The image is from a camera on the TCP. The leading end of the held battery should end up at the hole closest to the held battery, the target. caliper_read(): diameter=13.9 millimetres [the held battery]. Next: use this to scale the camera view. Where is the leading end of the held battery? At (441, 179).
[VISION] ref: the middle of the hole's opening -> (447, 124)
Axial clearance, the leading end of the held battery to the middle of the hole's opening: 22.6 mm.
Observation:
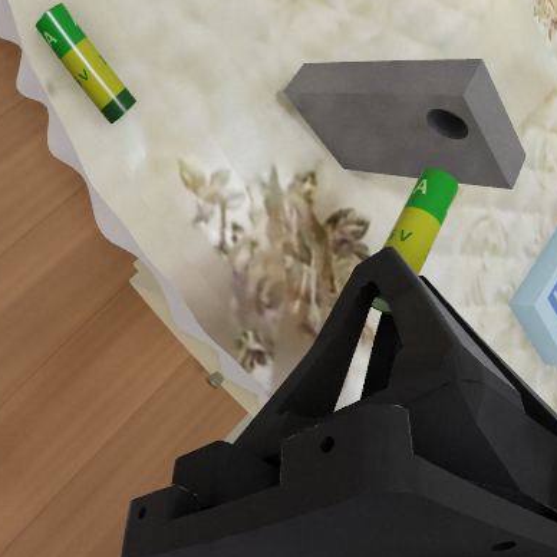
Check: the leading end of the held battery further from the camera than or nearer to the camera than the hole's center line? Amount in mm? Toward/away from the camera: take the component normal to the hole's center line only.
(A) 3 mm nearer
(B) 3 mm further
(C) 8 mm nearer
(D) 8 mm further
A
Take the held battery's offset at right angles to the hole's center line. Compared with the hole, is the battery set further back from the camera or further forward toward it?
Further forward
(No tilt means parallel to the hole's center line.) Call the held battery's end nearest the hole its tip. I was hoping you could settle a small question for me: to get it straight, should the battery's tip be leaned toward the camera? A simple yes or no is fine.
Yes
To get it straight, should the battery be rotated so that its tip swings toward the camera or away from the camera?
Toward the camera
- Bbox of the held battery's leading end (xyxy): [422, 165, 460, 192]
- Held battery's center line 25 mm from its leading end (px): (412, 237)
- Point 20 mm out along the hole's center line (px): (425, 167)
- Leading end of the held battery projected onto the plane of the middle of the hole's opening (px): (465, 129)
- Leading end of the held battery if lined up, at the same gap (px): (422, 173)
